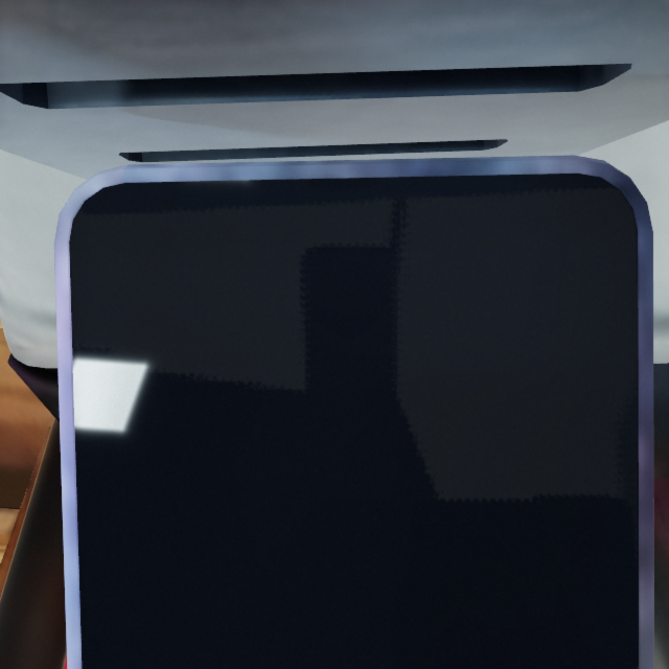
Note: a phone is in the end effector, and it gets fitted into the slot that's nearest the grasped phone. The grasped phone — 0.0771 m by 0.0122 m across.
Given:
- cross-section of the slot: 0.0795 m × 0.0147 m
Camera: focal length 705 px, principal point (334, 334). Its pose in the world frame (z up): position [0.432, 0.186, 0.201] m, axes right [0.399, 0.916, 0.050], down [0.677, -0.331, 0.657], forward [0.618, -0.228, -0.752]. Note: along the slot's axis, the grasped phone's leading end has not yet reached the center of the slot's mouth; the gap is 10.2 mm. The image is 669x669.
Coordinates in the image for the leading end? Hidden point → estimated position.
(349, 165)
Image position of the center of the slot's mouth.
(317, 87)
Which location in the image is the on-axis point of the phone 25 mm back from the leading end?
(352, 353)
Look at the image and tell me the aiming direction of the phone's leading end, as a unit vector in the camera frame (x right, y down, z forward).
[-0.02, -1.00, -0.03]
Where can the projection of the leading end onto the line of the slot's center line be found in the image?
(320, 166)
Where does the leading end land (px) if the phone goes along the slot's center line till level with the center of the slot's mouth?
(346, 86)
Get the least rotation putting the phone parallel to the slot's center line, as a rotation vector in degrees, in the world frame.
[1, 4, 1]
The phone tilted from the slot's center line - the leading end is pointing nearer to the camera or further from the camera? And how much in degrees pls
4° further
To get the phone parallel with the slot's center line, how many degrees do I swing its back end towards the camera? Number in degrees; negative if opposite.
-4
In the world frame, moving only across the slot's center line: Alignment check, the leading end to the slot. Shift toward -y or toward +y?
-y
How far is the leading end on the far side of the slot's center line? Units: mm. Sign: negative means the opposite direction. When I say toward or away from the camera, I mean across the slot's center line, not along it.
-0.1
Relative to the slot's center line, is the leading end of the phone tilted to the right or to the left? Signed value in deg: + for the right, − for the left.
1
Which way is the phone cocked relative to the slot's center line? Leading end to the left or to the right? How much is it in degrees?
1° right
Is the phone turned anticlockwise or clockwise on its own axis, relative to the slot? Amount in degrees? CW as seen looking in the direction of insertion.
3° anticlockwise
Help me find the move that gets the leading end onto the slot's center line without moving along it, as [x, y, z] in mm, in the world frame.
[-1.4, -3.7, -0.2]
